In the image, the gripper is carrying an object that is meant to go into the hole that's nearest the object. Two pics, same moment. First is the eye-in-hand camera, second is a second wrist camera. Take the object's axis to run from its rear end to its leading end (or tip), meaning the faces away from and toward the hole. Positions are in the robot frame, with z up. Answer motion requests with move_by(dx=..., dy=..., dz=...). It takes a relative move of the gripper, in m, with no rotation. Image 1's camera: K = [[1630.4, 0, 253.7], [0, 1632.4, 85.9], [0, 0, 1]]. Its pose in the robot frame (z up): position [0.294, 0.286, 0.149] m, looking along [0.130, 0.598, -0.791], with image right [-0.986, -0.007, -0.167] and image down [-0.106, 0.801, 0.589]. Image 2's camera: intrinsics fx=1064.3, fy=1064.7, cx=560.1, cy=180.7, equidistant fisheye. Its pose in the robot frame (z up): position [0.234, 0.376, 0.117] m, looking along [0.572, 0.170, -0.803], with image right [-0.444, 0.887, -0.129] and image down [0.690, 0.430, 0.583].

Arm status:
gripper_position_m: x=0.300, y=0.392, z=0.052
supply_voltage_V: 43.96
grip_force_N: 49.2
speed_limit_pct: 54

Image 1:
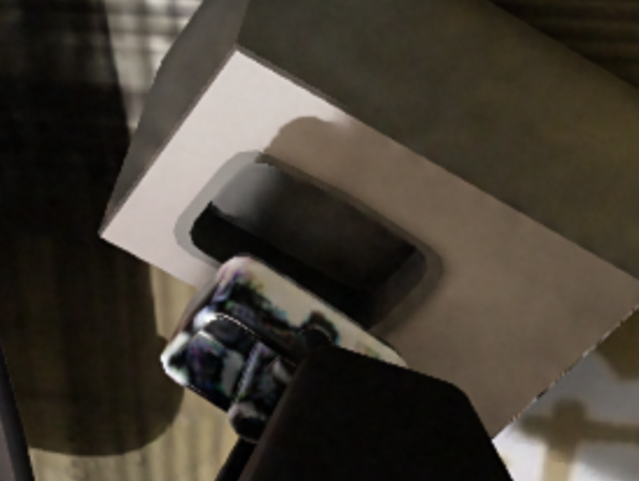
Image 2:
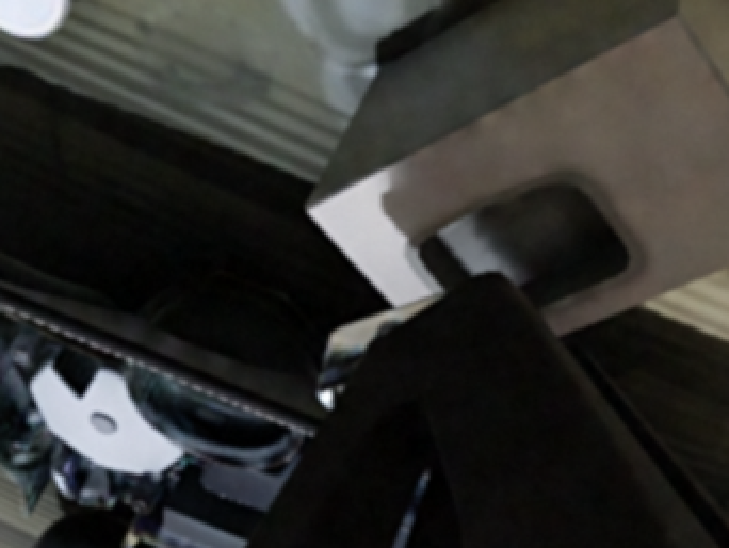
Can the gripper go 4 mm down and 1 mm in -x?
move_by(dx=-0.001, dy=0.000, dz=-0.004)
